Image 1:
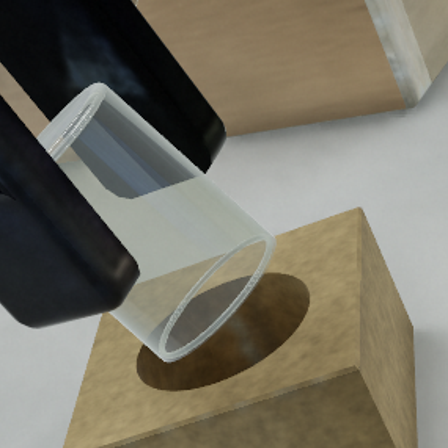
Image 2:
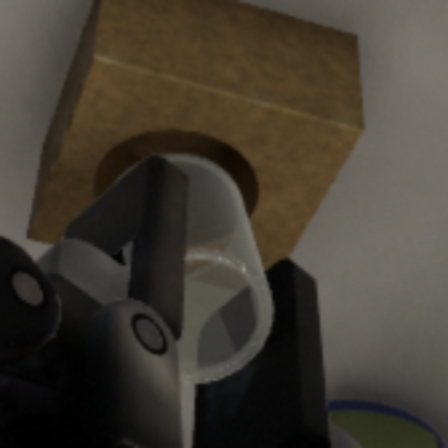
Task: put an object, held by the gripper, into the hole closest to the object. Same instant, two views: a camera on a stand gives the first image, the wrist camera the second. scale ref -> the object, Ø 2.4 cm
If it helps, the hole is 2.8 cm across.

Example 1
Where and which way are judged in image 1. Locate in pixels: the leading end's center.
(217, 297)
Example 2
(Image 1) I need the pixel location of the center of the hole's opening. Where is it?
(222, 329)
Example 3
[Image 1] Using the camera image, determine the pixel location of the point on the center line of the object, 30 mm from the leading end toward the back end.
(55, 153)
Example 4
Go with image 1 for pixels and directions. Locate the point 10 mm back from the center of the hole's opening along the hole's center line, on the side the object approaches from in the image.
(192, 274)
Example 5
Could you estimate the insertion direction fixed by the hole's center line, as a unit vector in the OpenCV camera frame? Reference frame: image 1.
[0.36, 0.72, 0.59]
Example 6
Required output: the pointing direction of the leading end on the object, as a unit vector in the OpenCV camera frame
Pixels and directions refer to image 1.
[0.69, 0.60, 0.42]
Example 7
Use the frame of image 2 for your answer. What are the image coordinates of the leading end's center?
(172, 218)
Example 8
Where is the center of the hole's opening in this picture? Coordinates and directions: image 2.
(176, 190)
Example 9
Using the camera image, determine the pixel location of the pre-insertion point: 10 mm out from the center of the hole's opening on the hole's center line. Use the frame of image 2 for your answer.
(172, 234)
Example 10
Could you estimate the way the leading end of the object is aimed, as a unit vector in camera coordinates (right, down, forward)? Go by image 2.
[-0.11, -0.41, 0.91]
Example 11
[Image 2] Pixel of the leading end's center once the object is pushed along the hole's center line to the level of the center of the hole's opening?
(174, 196)
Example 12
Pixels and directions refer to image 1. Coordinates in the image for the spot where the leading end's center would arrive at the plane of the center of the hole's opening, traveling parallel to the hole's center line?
(232, 325)
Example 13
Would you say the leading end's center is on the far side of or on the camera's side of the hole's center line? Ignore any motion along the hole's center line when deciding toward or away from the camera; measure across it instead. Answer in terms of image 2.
Far side
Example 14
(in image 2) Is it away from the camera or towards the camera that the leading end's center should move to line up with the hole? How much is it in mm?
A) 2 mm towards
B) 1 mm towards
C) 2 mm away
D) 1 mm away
A
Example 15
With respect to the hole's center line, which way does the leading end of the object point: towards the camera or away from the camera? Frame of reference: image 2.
Away
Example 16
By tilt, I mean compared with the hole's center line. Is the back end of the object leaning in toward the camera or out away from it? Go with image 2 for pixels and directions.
toward
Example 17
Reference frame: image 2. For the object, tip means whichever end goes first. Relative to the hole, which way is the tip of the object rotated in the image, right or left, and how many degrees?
Left, 8 degrees
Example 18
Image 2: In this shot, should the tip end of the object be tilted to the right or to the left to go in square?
It should be tilted to the right.
